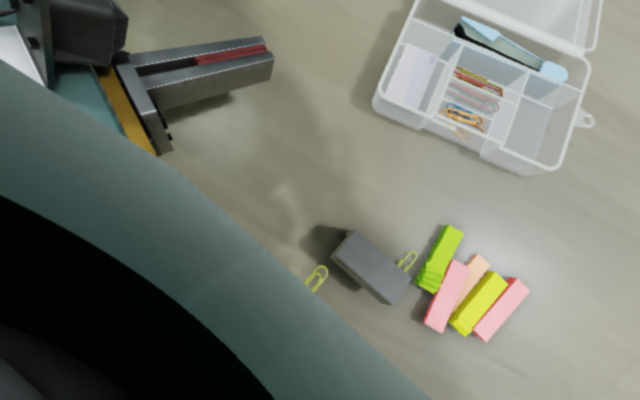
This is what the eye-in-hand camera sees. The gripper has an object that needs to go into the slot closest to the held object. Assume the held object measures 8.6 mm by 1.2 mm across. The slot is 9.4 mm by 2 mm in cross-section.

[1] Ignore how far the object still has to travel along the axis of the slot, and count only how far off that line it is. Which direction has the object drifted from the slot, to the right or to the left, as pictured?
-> It has drifted to the left.
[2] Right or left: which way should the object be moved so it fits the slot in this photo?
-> right
